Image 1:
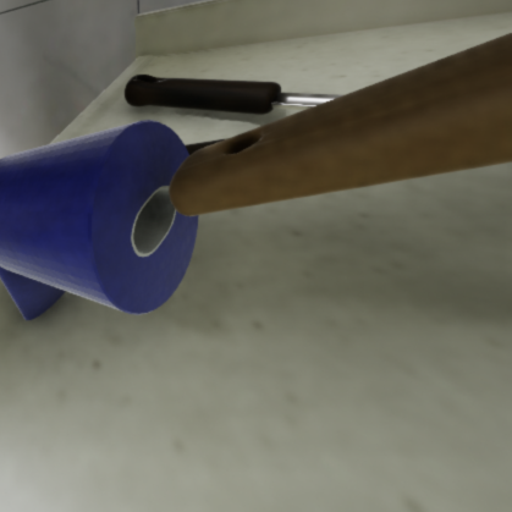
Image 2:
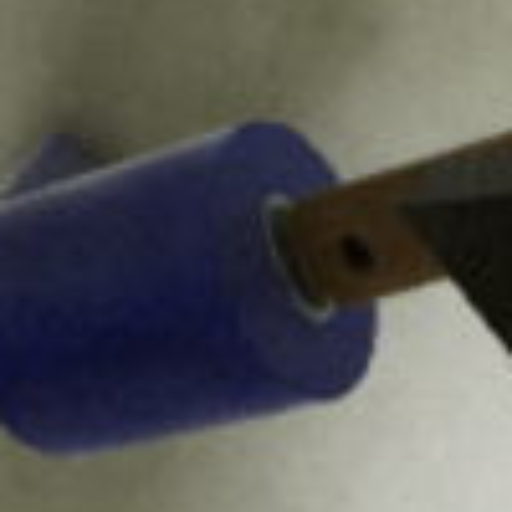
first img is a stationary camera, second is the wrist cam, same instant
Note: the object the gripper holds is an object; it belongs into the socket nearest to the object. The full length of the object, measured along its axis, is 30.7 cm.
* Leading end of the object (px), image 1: (179, 185)
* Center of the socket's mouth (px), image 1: (155, 220)
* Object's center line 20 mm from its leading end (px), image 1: (283, 157)
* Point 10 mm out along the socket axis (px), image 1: (194, 222)
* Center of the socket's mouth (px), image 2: (299, 258)
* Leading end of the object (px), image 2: (308, 257)
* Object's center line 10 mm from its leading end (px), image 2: (350, 244)
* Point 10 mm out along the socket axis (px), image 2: (347, 244)
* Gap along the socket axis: 0.0073 m
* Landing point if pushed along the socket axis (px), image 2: (273, 267)
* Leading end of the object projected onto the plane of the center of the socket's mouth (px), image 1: (151, 187)

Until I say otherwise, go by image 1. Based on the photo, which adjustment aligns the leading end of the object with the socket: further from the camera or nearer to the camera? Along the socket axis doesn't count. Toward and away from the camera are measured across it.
Further

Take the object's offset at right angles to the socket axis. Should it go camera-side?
No.

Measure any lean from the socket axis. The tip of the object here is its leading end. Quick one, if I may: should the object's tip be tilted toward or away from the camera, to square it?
Toward

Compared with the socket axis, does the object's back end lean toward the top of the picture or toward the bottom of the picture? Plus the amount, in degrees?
12.2 degrees up

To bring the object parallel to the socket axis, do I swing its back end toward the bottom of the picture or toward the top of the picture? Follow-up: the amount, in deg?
12.2 degrees down

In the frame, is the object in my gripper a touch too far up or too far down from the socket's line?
up

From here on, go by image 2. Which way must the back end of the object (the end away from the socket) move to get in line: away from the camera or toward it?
Away from the camera

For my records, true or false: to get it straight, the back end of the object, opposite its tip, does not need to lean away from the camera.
False
